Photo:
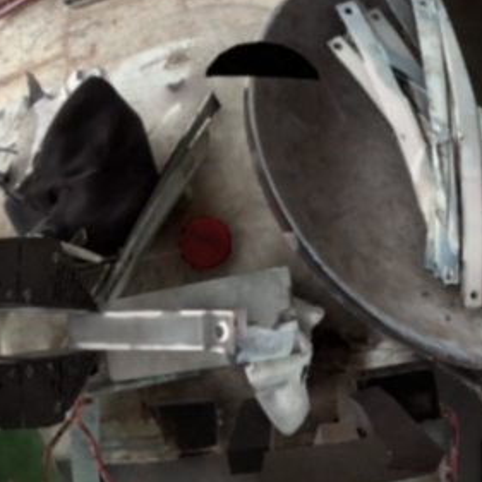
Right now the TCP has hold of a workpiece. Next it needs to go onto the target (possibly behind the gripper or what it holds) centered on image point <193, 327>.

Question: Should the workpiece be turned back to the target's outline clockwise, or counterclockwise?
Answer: counterclockwise
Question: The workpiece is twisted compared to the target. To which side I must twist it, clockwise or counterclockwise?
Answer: Counterclockwise
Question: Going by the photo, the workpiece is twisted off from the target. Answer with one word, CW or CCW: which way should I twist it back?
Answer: CCW
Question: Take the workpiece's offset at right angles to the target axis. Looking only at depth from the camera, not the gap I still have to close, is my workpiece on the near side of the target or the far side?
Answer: It's on the far side.
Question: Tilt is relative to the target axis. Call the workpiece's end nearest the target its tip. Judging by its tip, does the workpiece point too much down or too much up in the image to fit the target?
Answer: up
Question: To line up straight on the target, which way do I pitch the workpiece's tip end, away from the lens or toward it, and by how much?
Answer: Toward the lens, 8°
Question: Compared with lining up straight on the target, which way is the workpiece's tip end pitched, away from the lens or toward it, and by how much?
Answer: Away from the lens, 8°
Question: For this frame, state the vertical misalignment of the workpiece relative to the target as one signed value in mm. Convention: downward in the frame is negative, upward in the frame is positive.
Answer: +5.8 mm
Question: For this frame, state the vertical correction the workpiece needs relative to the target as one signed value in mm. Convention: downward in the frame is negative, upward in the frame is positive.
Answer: -5.8 mm
